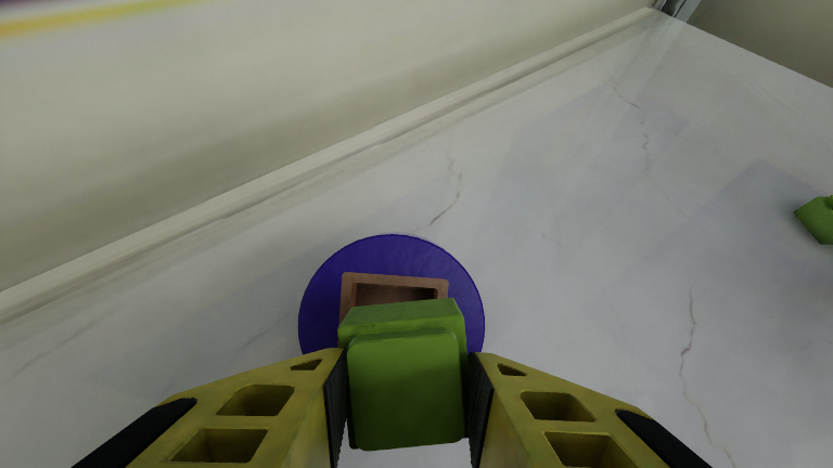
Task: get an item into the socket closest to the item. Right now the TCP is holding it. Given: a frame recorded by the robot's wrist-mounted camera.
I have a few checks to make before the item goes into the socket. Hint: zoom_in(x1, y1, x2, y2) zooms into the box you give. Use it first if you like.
zoom_in(300, 220, 540, 460)
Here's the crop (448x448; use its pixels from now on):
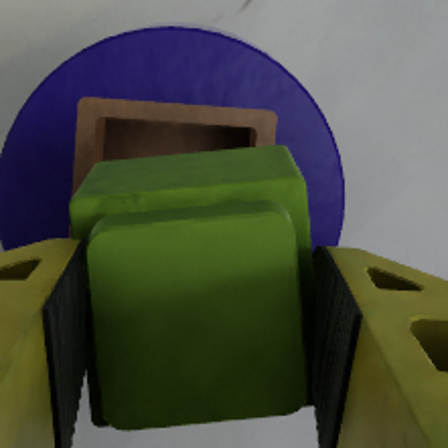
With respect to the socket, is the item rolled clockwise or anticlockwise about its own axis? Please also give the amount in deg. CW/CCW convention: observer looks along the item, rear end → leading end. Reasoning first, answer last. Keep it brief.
Across its leading end, its midline runs from [102, 257] to [296, 238]
Matched to the socket, that would run from [102, 241] to [296, 254]
So it's rolled about 10° anticlockwise
=> 10° anticlockwise
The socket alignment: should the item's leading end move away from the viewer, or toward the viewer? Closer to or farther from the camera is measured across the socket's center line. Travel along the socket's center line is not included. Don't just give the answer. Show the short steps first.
Leading end at [199, 247], socket at [171, 201]
Gap along the axis ≈ 28.7 mm
Pushed straight in, it lands at [199, 192]
Its miss has a component of 10.1 px toward the viewer
Scale that way ≈ 4.72 px/mm
Offset = 10.1 / 4.72 = 2.1 mm
=> Away
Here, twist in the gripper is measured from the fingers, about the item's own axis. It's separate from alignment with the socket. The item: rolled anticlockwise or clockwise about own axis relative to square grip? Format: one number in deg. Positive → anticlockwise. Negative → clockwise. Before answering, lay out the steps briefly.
Across its leading end, its midline runs from [102, 257] to [296, 238]
Square in the fingers, that would run from [102, 243] to [296, 252]
So it's rolled about 8° anticlockwise
=> 8
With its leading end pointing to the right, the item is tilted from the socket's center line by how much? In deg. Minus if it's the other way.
1
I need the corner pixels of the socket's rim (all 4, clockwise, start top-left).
[96, 116], [257, 127], [244, 283], [85, 273]
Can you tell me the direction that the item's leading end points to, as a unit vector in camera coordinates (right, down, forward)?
[-0.02, -0.05, 1.00]
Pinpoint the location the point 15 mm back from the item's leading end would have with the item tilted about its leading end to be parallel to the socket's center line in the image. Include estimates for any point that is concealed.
[199, 290]
